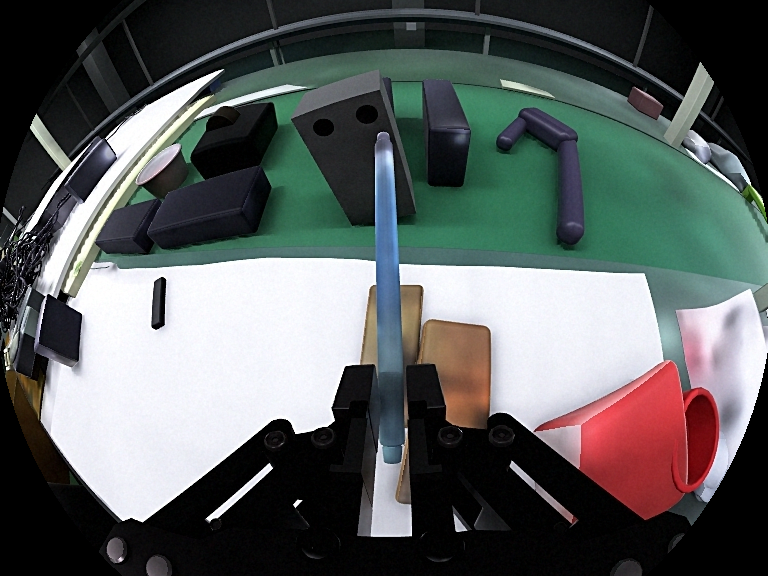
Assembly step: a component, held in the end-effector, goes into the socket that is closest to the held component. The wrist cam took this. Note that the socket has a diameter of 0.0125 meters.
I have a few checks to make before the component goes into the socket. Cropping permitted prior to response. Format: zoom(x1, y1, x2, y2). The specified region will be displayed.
zoom(310, 60, 430, 180)
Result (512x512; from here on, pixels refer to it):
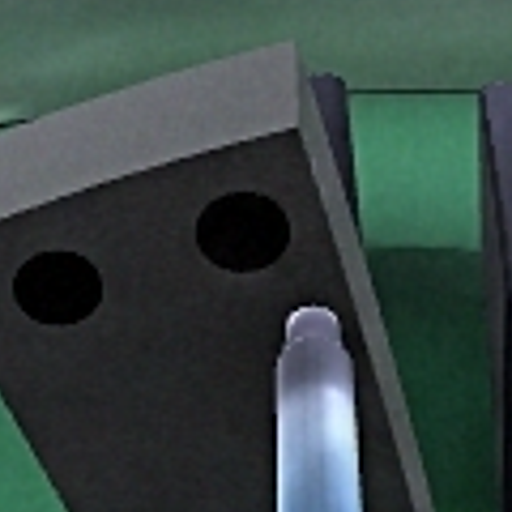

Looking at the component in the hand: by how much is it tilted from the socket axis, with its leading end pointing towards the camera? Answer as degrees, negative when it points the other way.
10

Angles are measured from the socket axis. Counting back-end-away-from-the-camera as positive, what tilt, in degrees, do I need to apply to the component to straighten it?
-10 degrees

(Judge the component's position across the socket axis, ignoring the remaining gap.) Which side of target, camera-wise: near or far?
Near.
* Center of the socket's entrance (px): (242, 233)
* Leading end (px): (312, 325)
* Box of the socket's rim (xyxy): [195, 192, 290, 272]
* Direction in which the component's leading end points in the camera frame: [-0.02, -0.95, 0.30]
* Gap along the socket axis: 0.030 m
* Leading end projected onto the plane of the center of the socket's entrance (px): (308, 218)
